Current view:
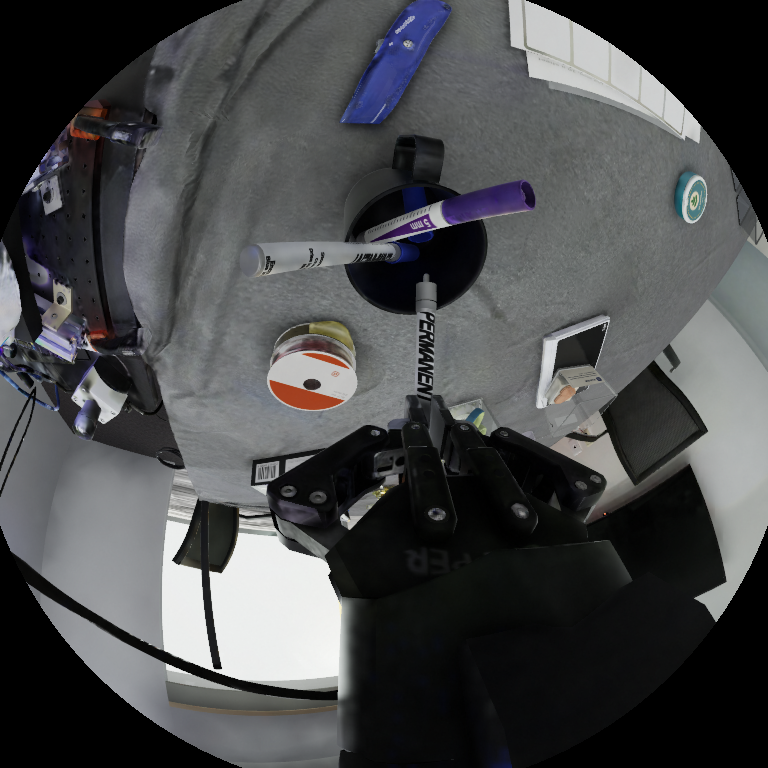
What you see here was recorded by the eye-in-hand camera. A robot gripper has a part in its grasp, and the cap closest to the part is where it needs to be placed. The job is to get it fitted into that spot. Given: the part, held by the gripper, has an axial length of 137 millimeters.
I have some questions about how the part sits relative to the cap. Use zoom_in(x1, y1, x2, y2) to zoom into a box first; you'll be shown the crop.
zoom_in(370, 190, 520, 340)
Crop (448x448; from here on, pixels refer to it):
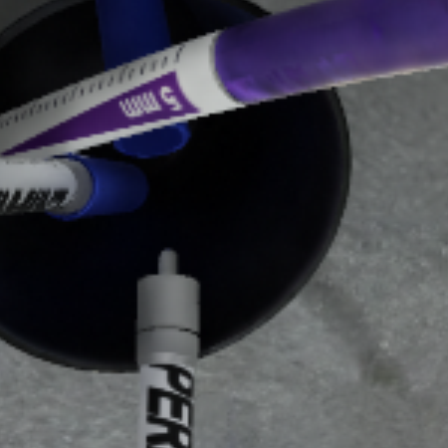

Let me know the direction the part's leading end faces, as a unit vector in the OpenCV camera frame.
[0.04, -1.00, -0.03]

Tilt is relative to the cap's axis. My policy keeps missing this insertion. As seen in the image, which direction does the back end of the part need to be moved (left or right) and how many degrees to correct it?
Right, 7 degrees

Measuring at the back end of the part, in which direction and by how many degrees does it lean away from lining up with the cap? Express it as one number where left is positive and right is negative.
+7°

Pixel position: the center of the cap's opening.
[151, 140]

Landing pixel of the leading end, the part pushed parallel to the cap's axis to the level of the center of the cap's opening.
[153, 143]

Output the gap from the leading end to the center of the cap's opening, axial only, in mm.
26

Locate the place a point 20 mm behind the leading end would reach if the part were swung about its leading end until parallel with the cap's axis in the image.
[179, 338]

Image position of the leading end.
[168, 249]

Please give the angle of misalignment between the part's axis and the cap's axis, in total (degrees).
7
